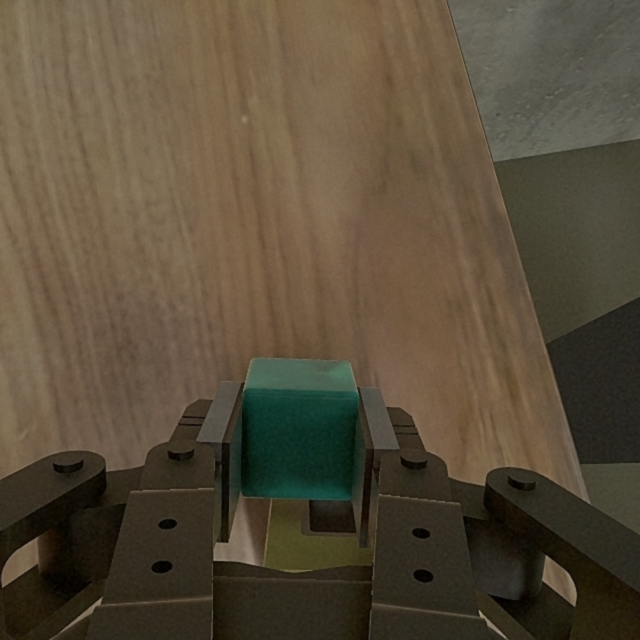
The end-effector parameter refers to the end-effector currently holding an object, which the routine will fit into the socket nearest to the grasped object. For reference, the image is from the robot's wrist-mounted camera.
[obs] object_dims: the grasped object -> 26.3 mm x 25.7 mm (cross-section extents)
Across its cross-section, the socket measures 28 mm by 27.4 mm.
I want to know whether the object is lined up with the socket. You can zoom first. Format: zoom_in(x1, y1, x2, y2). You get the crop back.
zoom_in(90, 250, 480, 640)
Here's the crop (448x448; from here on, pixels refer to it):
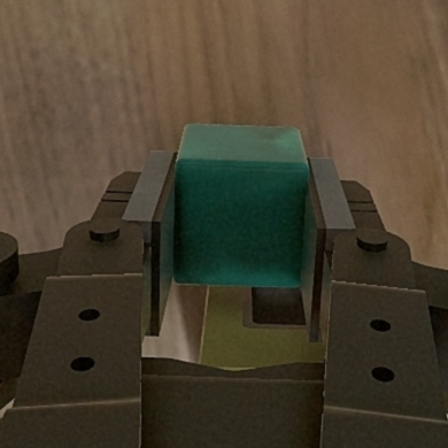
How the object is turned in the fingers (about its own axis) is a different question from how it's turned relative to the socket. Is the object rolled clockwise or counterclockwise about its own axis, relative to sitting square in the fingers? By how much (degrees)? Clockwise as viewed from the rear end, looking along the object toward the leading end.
Counterclockwise, 1 degree
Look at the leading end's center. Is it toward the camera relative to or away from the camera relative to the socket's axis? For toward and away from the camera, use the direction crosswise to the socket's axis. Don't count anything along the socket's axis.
Away
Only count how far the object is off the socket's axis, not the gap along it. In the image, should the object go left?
No
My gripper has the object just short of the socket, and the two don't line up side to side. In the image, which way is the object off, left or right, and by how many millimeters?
Left, 17.4 mm
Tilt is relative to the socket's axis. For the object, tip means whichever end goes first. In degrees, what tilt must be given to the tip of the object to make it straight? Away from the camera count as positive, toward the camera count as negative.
-6°
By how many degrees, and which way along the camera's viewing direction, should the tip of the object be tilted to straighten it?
6° toward the camera
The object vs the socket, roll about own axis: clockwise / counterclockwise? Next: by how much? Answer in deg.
Counterclockwise, 1 degree
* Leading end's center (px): (237, 258)
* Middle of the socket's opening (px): (315, 296)
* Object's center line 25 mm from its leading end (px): (242, 150)
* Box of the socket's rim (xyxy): [251, 269, 392, 327]
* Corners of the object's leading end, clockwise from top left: (181, 230), (293, 234), (302, 290), (172, 287)
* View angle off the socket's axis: 66 degrees
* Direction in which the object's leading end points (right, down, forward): [-0.05, 0.97, 0.24]
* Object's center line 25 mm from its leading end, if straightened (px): (241, 146)
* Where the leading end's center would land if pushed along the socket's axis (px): (236, 290)
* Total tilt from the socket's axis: 6 degrees
